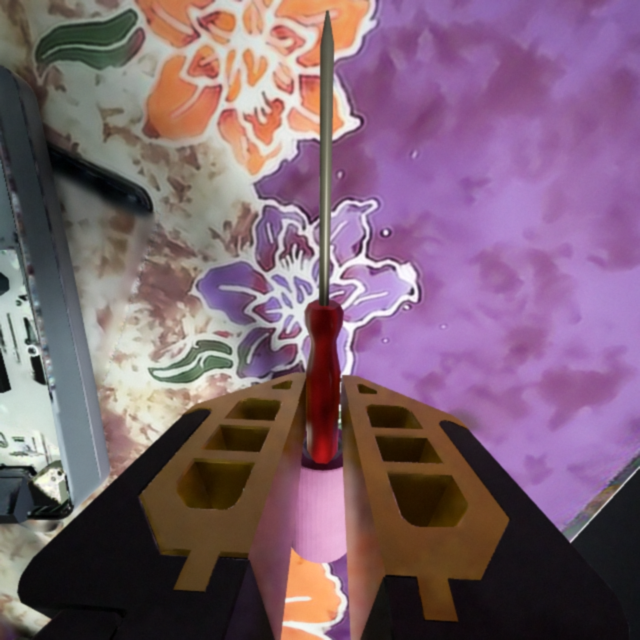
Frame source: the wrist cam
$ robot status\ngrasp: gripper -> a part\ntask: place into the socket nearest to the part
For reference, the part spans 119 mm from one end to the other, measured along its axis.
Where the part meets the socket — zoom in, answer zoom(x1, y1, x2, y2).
zoom(190, 300, 420, 530)
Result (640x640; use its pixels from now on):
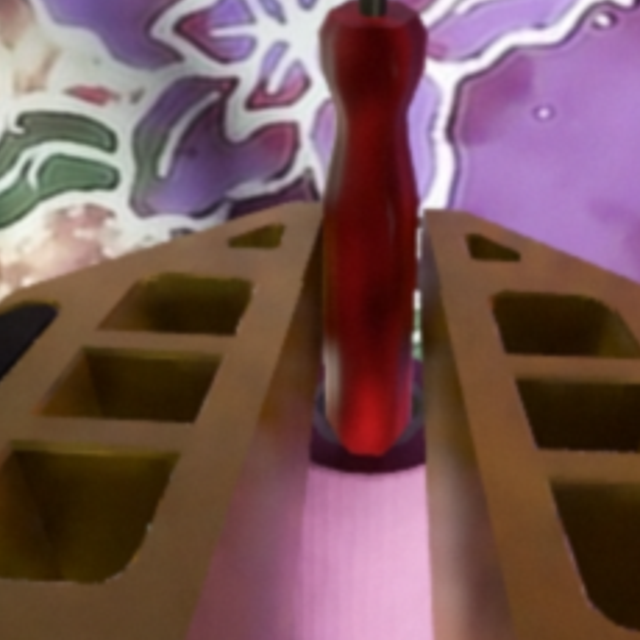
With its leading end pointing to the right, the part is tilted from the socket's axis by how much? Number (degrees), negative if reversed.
0
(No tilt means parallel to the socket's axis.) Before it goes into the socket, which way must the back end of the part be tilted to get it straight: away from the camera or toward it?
The back end must be tilted 11° away from the camera.
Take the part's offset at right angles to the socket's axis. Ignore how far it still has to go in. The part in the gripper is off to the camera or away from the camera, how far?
To the camera, 9 mm.
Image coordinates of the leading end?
(368, 433)
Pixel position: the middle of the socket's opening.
(367, 404)
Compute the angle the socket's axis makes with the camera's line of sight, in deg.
54 degrees
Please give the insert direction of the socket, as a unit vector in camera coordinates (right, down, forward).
[-0.01, 0.98, 0.21]
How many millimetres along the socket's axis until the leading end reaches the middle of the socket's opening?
3 mm
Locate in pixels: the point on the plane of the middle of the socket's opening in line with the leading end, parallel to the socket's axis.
(367, 450)
